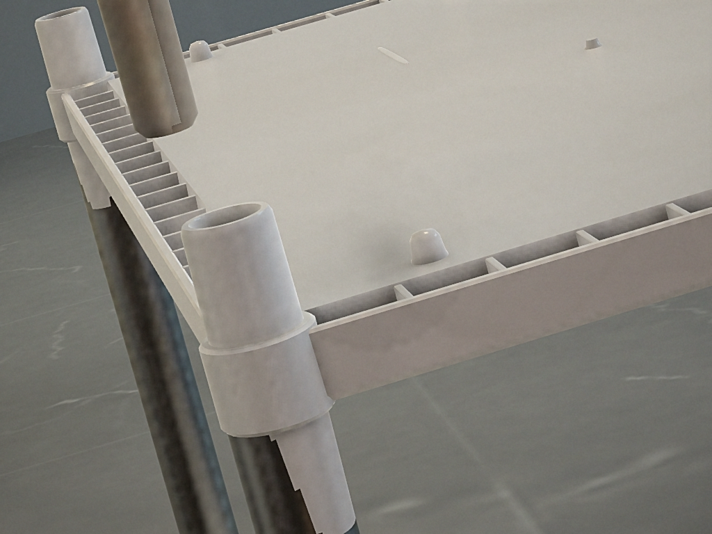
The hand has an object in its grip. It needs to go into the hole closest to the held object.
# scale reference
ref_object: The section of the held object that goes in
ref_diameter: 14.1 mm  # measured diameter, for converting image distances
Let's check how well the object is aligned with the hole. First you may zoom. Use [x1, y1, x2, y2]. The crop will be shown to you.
[20, 0, 370, 350]
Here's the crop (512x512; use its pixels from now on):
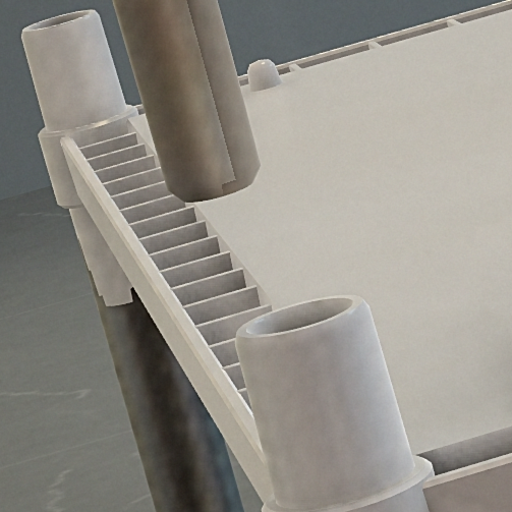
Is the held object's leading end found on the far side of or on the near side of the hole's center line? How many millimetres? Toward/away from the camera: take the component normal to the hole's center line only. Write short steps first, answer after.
Lower end at (217, 193), hole at (299, 316)
Gap along the axis ≈ 19.6 mm
Pushed straight in, it lands at (253, 322)
Its miss has a component of 6.5 px to the far side
Scale that way ≈ 1.41 px/mm
Offset = 6.5 / 1.41 = 4.6 mm
Answer: far side, 4.6 mm
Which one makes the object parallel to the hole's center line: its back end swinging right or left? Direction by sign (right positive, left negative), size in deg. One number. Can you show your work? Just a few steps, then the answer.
Lower end at (217, 193)
20 mm back along its center line: (183, 58)
If it were straight, that would be at (180, 59)
The difference has a component of 2.6 px right
At about 7.02 px/mm, that's 2.6 / 7.02 = 0.4 mm
Its back end leans asin(0.4 / 20) = 1° that way, so its lower end points left
Answer: -1
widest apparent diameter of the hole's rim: 106 px
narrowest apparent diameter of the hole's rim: 22 px
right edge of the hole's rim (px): (351, 302)
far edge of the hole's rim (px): (296, 305)
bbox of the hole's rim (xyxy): [248, 298, 350, 333]
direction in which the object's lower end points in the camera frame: [0.23, 0.95, 0.21]
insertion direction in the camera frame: [0.25, 0.94, 0.23]
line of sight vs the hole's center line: 78 deg
